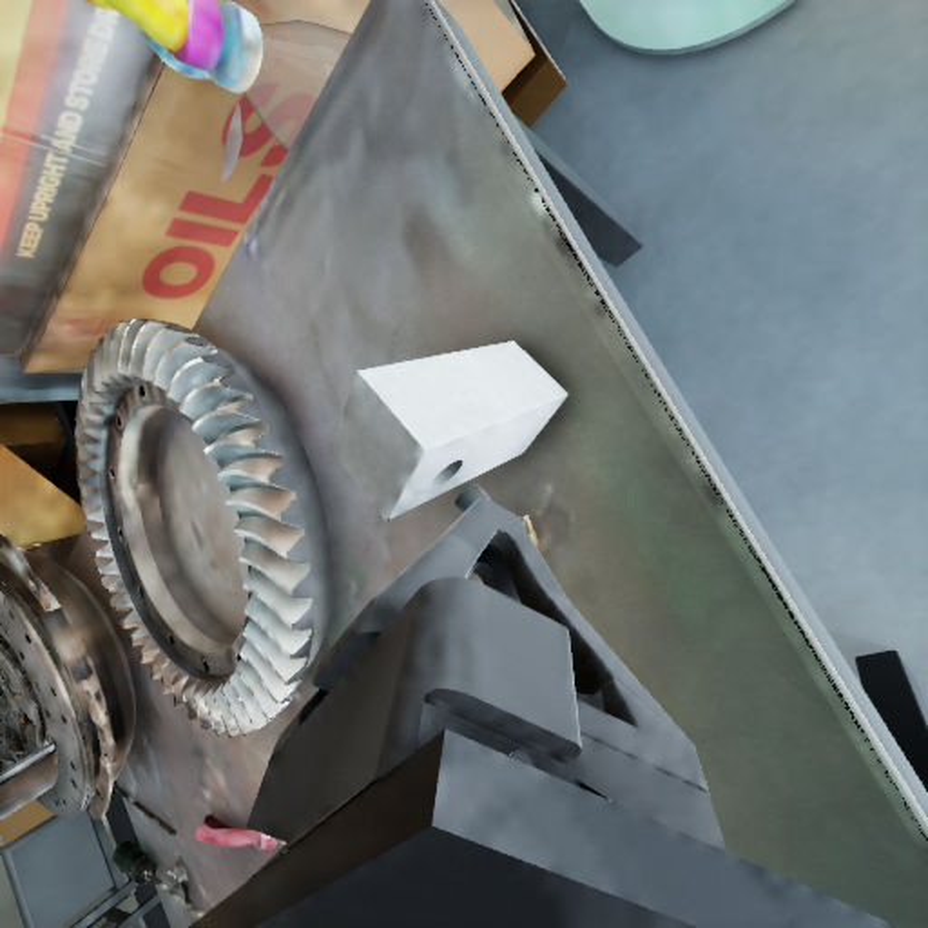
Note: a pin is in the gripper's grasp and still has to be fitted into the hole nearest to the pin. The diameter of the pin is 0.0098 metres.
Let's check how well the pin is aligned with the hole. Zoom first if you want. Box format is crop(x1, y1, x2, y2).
crop(360, 410, 550, 600)
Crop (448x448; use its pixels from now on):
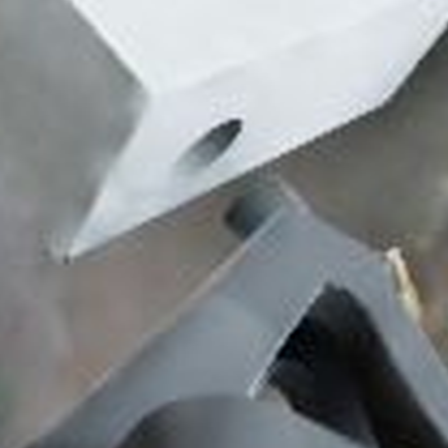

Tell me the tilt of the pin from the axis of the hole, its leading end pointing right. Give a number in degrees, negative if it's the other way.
-0.9

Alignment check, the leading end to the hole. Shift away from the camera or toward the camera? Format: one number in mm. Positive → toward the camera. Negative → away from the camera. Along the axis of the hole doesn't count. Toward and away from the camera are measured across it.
9.9

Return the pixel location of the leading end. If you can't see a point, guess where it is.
(249, 197)

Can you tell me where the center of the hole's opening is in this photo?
(205, 151)

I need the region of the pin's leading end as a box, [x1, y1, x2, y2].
[220, 172, 276, 221]

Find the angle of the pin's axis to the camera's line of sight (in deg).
75.5°

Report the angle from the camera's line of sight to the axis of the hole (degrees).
72.9°

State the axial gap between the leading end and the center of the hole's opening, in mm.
6.0 mm

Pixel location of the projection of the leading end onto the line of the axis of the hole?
(234, 185)

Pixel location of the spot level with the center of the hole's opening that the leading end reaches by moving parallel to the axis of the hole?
(221, 165)

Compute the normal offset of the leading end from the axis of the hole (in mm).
9.9 mm
